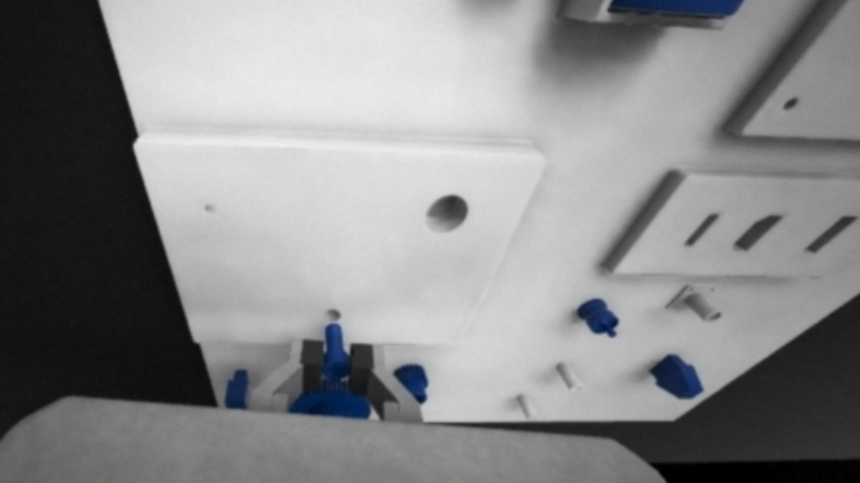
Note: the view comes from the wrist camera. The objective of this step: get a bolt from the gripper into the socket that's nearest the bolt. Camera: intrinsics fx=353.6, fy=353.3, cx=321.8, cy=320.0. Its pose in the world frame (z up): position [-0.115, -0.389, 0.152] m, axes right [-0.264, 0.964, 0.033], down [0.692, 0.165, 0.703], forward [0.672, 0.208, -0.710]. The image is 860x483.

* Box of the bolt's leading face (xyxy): [325, 322, 341, 335]
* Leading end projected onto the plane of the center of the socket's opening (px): [332, 316]
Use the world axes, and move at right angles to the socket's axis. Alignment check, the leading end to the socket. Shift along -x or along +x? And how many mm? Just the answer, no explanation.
0 mm
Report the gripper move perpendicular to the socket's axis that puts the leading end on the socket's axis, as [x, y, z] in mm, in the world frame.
[-0.1, -0.4, 0.0]
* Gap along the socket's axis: 9 mm
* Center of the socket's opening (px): [331, 316]
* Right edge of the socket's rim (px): [340, 315]
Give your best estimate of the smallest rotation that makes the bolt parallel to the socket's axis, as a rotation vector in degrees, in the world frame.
[-2, 4, 0]
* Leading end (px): [333, 329]
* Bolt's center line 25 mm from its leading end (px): [336, 366]
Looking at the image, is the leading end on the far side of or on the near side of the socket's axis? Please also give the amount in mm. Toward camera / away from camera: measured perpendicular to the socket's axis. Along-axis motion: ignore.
0 mm
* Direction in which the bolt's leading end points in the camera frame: [-0.02, -0.64, 0.77]
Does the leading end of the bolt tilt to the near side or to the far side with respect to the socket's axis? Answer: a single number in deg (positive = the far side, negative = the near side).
5
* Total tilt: 5°
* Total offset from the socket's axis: 0 mm
